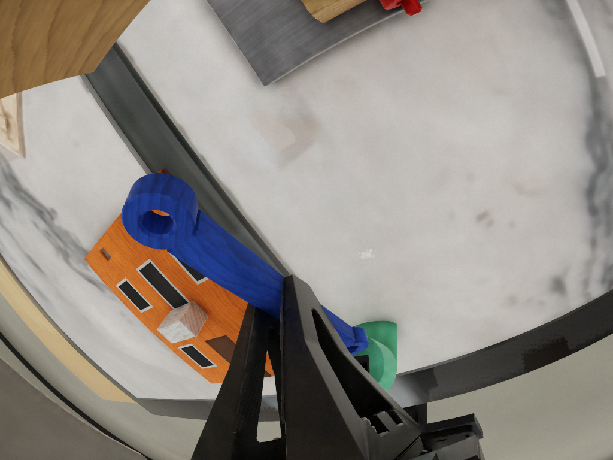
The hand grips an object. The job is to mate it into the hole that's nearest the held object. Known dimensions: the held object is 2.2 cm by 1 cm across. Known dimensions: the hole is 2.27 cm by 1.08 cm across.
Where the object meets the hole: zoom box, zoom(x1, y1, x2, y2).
zoom(310, 300, 410, 400)
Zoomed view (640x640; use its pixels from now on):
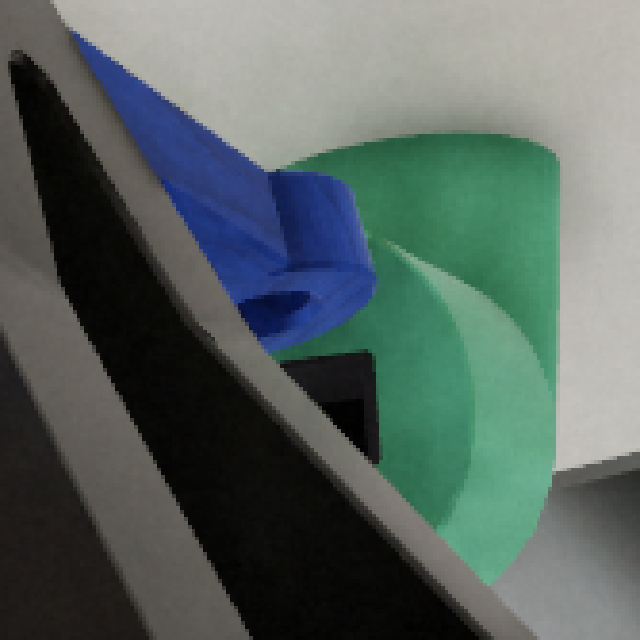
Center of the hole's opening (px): x=257, y=422
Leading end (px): x=295, y=295
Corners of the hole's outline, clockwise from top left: x=153, y=384, x=360, y=357, x=367, y=461, x=157, y=484
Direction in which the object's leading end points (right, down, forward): [0.51, 0.54, 0.67]
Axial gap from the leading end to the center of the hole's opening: 9.9 mm
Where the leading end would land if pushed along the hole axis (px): x=329, y=309
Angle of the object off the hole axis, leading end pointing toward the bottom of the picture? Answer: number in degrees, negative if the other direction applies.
4.1
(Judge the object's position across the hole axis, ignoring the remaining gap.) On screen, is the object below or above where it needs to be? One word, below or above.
above
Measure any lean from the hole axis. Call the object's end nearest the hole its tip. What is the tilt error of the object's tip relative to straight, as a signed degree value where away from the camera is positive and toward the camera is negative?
-3.7°
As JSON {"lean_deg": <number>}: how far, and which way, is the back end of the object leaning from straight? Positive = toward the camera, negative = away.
{"lean_deg": -3.7}
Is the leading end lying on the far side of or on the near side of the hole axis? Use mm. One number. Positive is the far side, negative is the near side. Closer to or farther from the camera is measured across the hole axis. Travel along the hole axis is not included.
-3.3
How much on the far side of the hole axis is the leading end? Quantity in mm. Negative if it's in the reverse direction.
-3.3
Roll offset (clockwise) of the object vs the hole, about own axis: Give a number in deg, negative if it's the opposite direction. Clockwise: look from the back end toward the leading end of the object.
-12.0
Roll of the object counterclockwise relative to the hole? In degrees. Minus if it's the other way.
12.0
